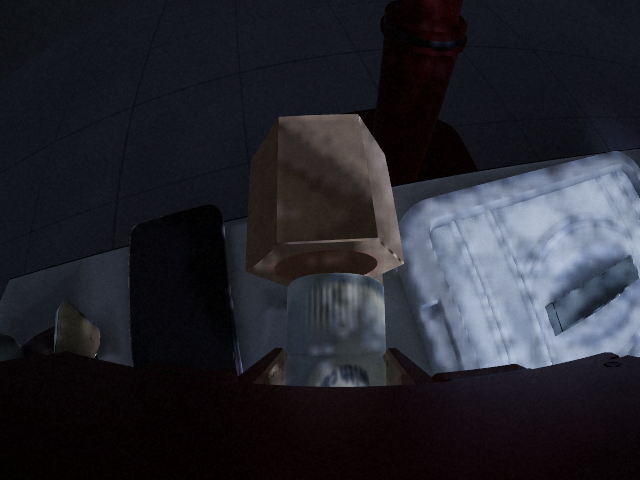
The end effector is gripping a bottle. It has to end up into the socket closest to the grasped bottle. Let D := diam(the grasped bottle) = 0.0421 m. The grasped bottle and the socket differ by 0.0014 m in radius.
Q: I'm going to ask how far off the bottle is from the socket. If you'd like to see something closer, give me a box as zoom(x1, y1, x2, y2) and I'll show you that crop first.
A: zoom(220, 180, 460, 420)
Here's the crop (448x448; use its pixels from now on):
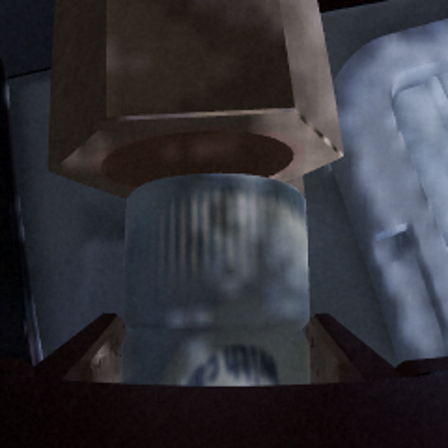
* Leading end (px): (216, 196)
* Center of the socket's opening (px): (197, 166)
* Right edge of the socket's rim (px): (293, 158)
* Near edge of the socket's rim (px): (193, 131)
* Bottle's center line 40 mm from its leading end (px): (215, 366)
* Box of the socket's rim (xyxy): [101, 130, 293, 191]
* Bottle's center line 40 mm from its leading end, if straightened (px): (227, 366)
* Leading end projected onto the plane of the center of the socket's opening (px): (214, 170)

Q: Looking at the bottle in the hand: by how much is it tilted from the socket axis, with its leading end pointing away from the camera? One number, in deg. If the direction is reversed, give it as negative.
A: 0

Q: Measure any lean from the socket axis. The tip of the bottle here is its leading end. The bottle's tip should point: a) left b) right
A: a

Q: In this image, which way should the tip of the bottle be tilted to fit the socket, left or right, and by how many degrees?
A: Left, 4 degrees

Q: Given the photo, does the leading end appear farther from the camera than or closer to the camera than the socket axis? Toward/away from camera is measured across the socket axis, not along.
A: Farther
